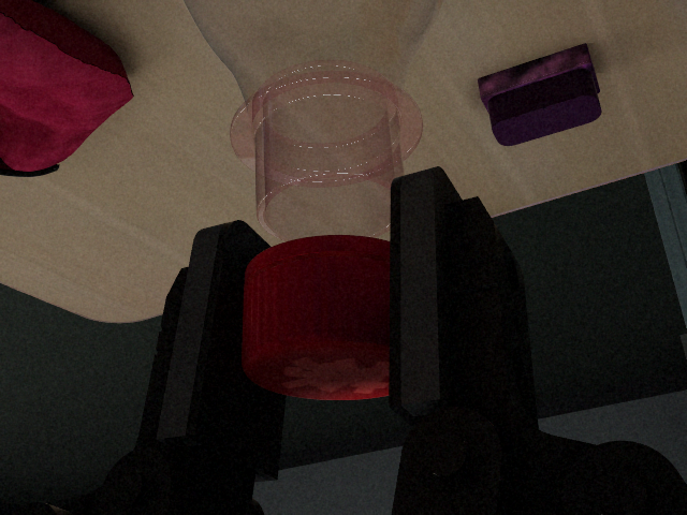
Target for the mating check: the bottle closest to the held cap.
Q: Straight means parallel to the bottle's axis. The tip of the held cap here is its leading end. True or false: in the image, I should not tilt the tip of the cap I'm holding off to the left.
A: False
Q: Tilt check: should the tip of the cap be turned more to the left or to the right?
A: left
